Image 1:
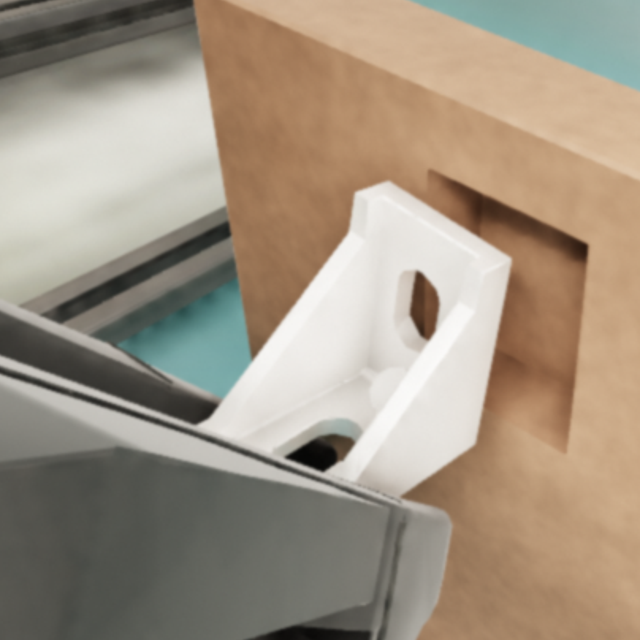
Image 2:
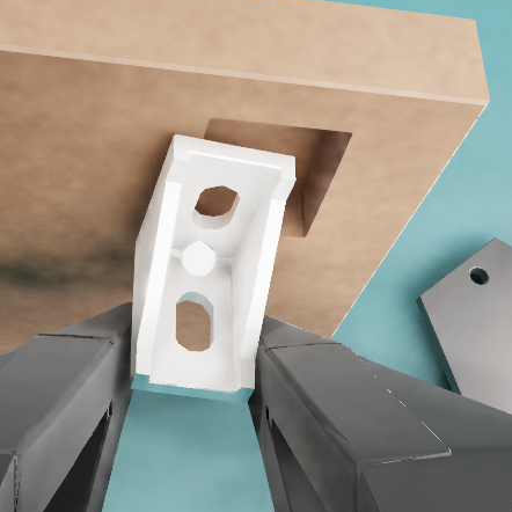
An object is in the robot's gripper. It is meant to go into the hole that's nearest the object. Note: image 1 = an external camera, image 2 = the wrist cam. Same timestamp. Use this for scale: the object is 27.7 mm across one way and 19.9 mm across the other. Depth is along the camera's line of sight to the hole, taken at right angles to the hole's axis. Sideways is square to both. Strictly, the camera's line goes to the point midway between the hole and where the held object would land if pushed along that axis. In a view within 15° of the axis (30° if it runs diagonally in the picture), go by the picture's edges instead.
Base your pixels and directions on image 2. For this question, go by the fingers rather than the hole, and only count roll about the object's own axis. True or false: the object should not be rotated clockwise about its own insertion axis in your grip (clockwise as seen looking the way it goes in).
True
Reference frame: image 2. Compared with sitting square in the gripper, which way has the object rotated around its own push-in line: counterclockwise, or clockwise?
It has rotated clockwise, by 13 degrees.
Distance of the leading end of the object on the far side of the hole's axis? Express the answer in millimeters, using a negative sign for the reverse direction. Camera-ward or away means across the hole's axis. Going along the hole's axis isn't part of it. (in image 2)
+0.5
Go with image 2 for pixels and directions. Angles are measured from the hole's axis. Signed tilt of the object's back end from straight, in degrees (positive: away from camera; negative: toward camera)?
-6°
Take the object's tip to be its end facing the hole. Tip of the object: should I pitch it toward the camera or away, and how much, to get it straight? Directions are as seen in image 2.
Toward, 6°
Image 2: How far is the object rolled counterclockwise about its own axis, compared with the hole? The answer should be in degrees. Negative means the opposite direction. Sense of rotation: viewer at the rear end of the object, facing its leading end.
-5
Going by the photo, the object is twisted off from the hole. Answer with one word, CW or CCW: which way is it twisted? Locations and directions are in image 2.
CW
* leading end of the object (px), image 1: (431, 316)
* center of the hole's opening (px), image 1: (498, 317)
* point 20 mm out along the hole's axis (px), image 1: (372, 409)
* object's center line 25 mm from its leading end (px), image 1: (251, 411)
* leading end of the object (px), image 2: (212, 201)
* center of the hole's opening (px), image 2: (259, 183)
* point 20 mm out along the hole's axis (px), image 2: (262, 293)
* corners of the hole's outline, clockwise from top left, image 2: (205, 116), (357, 133), (305, 238), (176, 226)
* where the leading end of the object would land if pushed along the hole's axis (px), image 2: (212, 185)
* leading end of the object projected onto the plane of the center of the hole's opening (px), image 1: (448, 305)
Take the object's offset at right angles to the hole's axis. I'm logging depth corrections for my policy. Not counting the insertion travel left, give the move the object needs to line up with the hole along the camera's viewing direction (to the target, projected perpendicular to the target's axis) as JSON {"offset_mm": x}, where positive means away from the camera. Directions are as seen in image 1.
{"offset_mm": -6.2}
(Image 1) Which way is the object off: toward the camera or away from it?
Away from the camera, 6.2 mm.
